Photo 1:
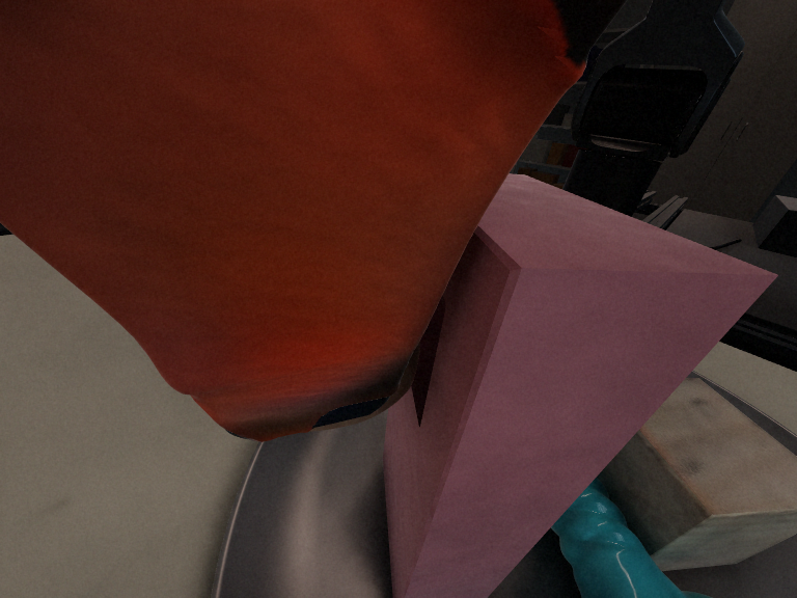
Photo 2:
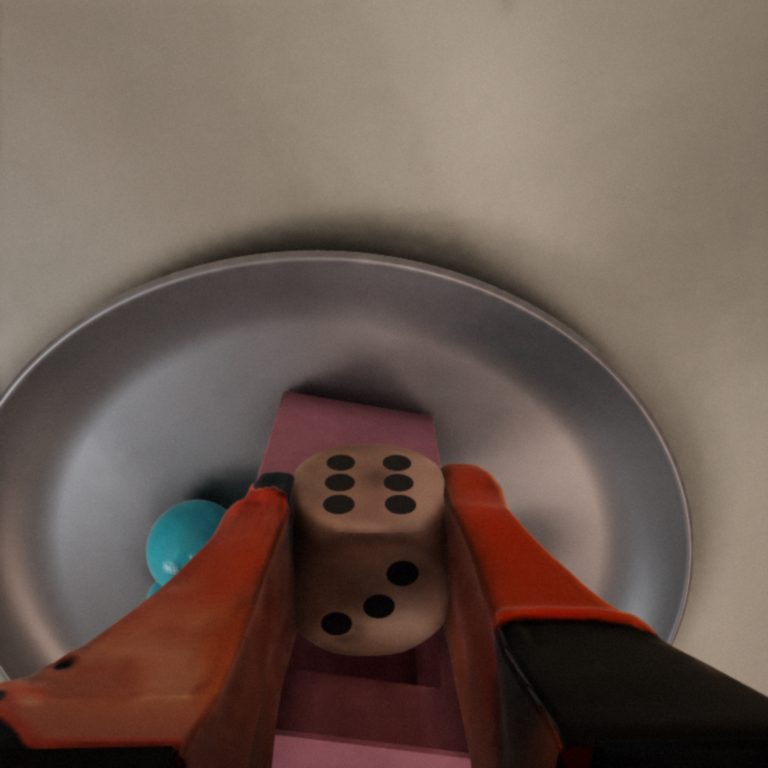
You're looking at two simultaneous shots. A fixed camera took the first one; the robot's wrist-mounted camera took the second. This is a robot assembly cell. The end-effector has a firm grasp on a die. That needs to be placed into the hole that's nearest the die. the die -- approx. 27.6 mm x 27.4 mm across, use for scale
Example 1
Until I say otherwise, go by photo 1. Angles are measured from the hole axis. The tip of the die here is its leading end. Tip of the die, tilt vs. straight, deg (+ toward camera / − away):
-9°
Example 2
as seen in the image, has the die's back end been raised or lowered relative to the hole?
it's been lowered.
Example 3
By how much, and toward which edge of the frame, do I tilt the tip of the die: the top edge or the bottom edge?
4° toward the bottom edge
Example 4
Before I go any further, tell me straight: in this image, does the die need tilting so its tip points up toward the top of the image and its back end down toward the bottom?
No
